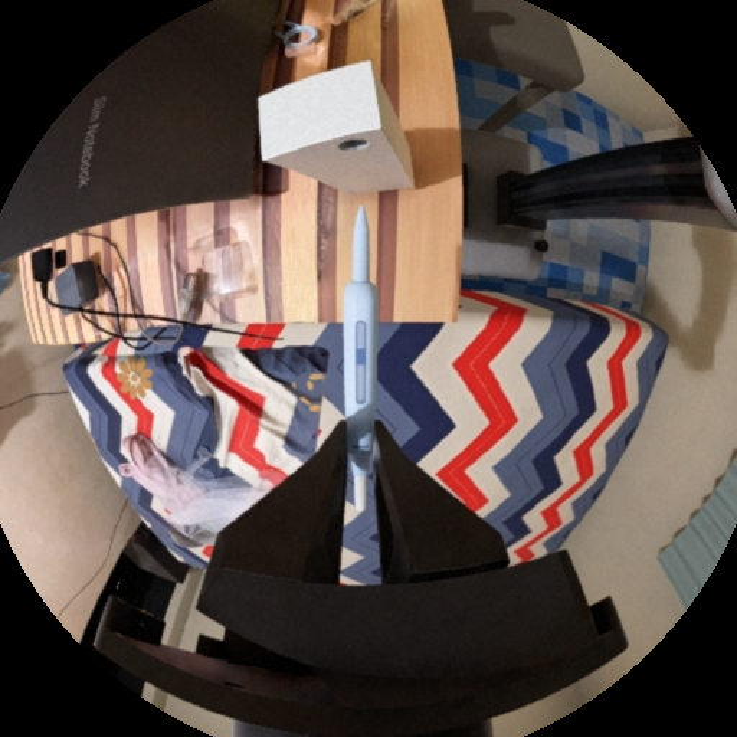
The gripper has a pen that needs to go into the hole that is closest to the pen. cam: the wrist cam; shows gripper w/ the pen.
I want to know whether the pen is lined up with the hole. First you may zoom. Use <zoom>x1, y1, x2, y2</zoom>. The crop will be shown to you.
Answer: <zoom>260, 100, 490, 330</zoom>
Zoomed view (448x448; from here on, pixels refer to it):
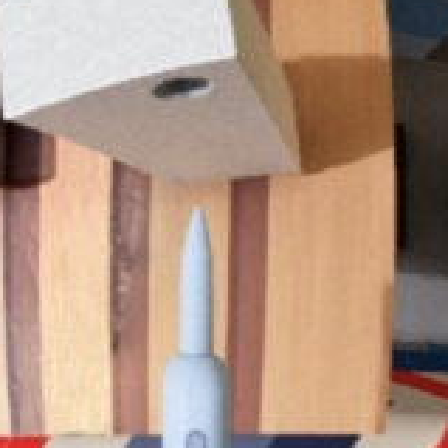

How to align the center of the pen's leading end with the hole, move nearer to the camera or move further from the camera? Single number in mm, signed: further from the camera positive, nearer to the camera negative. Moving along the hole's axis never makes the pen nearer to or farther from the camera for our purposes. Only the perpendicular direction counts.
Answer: +0.3

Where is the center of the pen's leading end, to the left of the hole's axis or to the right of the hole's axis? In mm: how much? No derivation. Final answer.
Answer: 0.1 mm right

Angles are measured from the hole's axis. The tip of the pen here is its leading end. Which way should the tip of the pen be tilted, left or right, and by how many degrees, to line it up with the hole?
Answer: Left, 7 degrees

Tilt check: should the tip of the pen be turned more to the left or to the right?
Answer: left

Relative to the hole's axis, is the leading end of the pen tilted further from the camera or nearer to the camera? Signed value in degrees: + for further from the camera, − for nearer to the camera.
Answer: +4

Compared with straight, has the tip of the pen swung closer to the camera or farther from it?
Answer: farther
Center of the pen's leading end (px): (198, 207)
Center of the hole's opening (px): (182, 89)
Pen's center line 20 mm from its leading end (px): (196, 314)
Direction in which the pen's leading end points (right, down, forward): [0.01, -0.94, -0.34]
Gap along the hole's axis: 24.0 mm
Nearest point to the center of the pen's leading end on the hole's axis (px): (197, 207)
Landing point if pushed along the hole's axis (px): (183, 88)
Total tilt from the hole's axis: 8°
